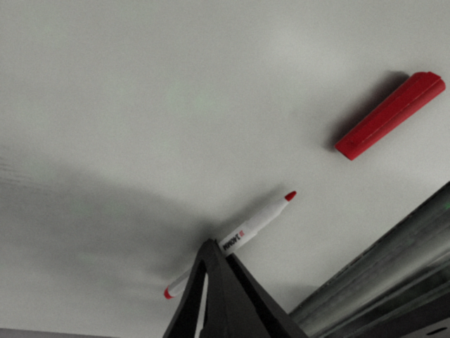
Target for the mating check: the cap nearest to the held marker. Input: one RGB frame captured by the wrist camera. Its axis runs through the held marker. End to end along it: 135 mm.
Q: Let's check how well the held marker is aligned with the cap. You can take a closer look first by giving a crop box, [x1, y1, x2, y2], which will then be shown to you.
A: [250, 130, 390, 270]
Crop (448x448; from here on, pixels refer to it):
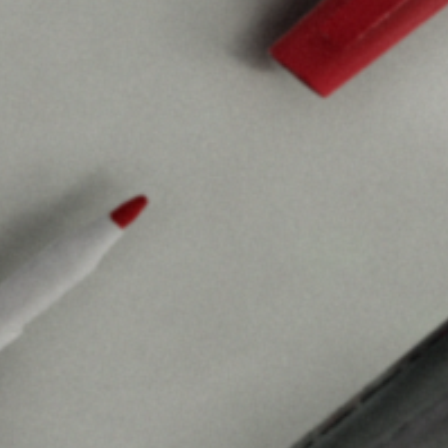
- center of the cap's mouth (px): (295, 74)
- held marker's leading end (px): (146, 197)
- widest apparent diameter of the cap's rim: 65 px
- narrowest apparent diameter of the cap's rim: 3 px
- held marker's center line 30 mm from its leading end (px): (23, 296)
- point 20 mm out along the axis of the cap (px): (192, 159)
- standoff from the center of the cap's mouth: 29.2 mm
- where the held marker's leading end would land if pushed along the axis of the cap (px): (295, 72)
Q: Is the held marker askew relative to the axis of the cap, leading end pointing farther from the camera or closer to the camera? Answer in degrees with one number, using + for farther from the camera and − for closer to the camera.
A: 4
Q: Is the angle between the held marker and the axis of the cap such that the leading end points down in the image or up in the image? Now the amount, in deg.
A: down, 1°
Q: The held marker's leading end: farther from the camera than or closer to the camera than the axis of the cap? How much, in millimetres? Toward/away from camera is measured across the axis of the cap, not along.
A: Hard to tell from this view: probably between 19.0 mm closer and 8.0 mm farther. A closer look or another angle would help.
